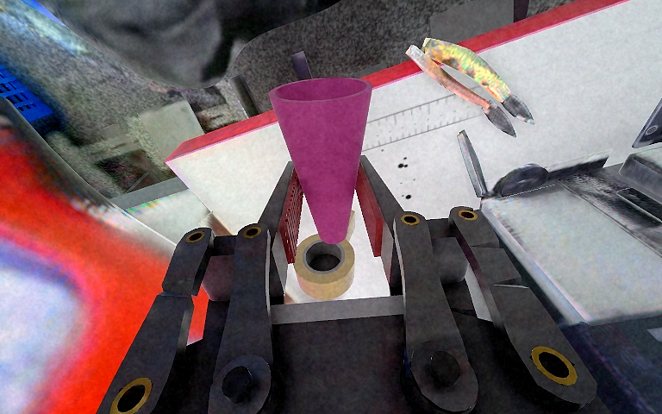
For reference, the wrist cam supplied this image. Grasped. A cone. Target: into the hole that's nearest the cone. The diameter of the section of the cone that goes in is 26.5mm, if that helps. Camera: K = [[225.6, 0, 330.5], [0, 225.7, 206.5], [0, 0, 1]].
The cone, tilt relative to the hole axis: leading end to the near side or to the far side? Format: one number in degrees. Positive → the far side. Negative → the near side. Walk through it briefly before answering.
Leading end at (333, 233)
50 mm back along its center line: (327, 177)
If it were straight, that would be at (328, 179)
The difference has a component of 1.9 px to the far side
At about 0.91 px/mm, that's 1.9 / 0.91 = 2.1 mm
Its tail end leans asin(2.1 / 50) = 2° that way, so its leading end points to the near side
So: -2

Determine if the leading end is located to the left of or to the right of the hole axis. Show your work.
Leading end at (333, 233), hole at (323, 255)
Gap along the axis ≈ 26.8 mm
Pushed straight in, it lands at (334, 254)
Its miss has a component of 11.0 px right
Scale that way ≈ 1.19 px/mm
Offset = 11.0 / 1.19 = 9.2 mm
So: right
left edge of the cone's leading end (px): (318, 235)
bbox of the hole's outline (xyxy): [305, 241, 341, 271]
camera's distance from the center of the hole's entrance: 19.5 cm
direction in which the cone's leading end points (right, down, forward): [0.07, 0.77, 0.63]
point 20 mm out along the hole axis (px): (321, 240)
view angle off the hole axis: 37°
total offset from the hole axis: 9.3 mm
